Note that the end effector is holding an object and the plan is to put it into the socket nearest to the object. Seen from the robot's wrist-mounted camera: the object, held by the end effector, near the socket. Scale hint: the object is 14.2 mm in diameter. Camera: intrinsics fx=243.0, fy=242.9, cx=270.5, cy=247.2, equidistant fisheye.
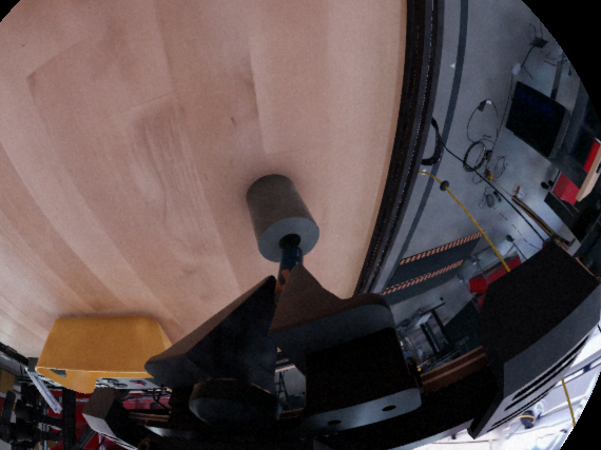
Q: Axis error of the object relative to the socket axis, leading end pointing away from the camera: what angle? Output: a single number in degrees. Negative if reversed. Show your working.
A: Leading end at (292, 254)
10 mm back along its center line: (291, 261)
If it were straight, that would be at (297, 266)
The difference has a component of 4.2 px toward the camera
At about 0.93 px/mm, that's 4.2 / 0.93 = 4.5 mm
Its tail end leans asin(4.5 / 10) = 27° that way, so its leading end points away from the camera
=> 27
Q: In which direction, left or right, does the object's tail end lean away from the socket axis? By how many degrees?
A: left, 12°
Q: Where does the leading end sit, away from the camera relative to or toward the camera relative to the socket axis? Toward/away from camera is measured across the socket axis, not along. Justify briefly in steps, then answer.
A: Leading end at (292, 254), socket at (289, 242)
Gap along the axis ≈ 4.2 mm
Pushed straight in, it lands at (290, 249)
Its miss has a component of 7.7 px away from the camera
Scale that way ≈ 0.98 px/mm
Offset = 7.7 / 0.98 = 7.9 mm
=> away
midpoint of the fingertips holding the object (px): (288, 276)
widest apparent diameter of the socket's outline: 23 px
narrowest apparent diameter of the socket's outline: 15 px
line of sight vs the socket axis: 49°
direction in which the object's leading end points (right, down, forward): [0.13, -0.43, 0.89]
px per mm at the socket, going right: 1.5
